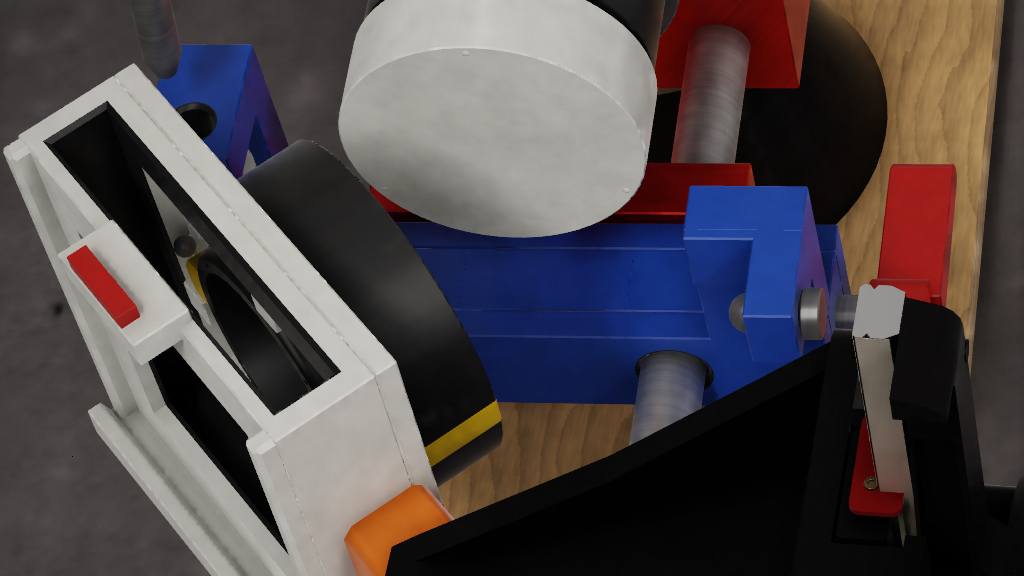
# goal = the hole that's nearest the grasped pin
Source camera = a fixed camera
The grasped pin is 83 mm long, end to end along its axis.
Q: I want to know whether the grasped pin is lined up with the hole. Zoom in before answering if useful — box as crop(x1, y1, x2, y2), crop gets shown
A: crop(60, 0, 280, 220)
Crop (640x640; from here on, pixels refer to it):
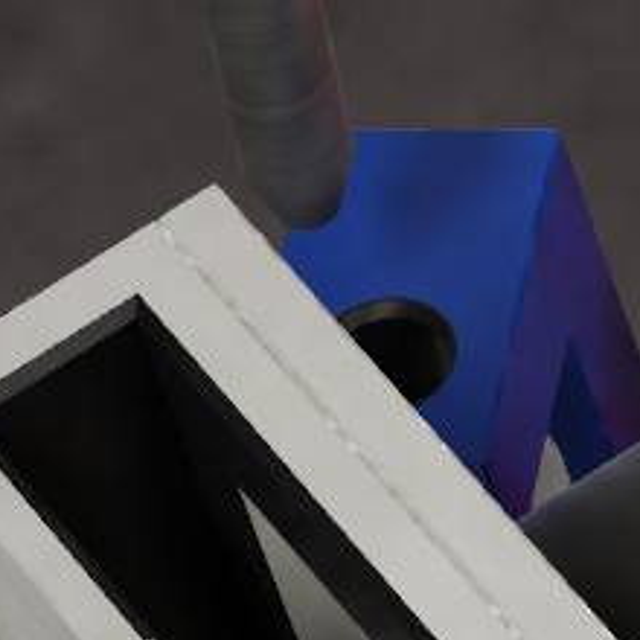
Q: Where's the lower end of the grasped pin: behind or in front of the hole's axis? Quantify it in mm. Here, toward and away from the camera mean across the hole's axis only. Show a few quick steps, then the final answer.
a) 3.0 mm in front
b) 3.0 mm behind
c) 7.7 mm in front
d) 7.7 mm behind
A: Lower end at [308, 206], hole at [381, 359]
Gap along the axis ≈ 11.9 mm
Pushed straight in, it lands at [355, 329]
Its miss has a component of 36.9 px away from the viewer
Scale that way ≈ 12.41 px/mm
Offset = 36.9 / 12.41 = 3.0 mm
Answer: b
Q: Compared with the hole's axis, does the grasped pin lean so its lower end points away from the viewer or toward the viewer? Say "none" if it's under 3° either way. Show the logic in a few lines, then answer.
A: If it were straight, the grasped pin would be seen about 42° from end-on
It's seen about 40° from end-on
Its top leans 42 - 40 = 2° toward the viewer, so its lower end points away from the viewer
Answer: none
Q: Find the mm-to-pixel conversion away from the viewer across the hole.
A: 12.4
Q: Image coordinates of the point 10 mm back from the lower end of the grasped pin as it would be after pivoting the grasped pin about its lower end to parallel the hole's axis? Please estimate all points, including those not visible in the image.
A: [267, 99]
